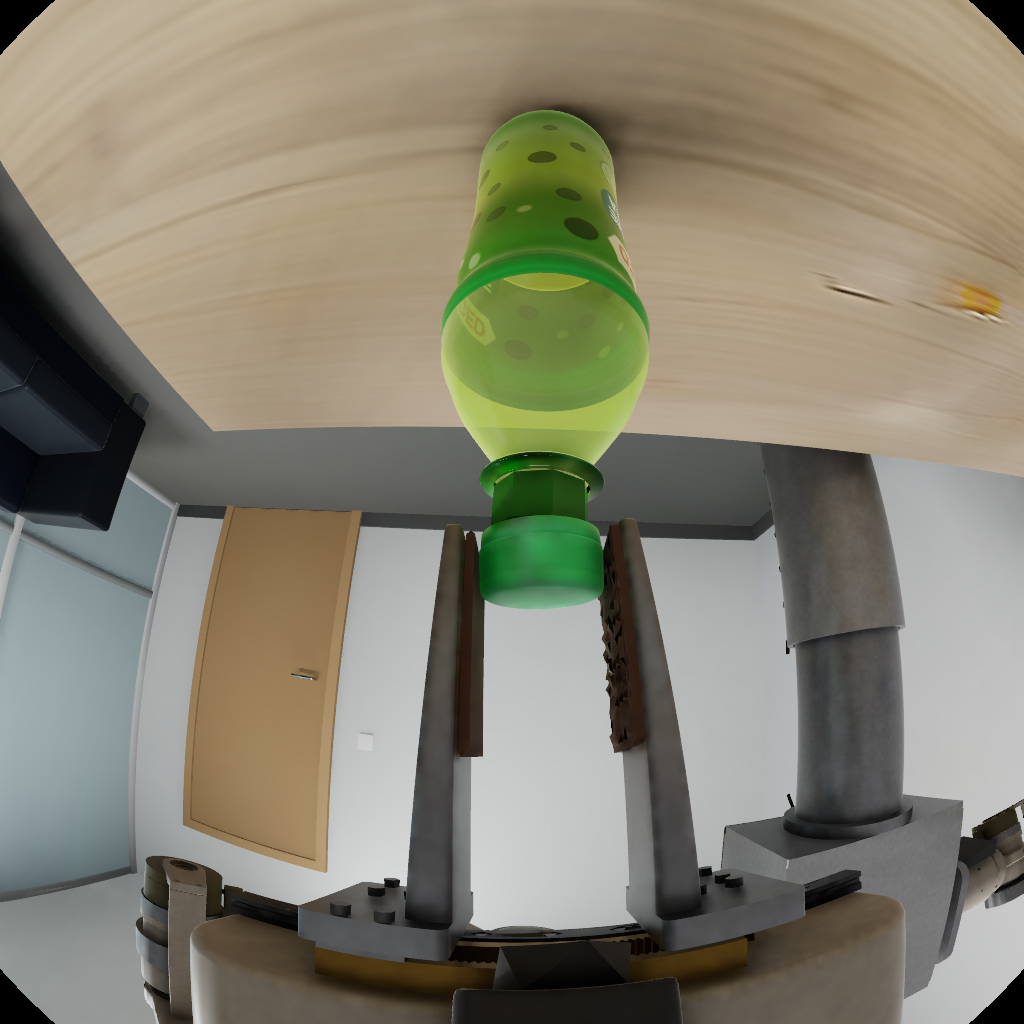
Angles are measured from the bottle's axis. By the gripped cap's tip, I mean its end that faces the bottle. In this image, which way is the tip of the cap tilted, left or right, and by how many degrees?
Left, 4 degrees

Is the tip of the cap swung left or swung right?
It's swung left.

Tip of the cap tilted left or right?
Left
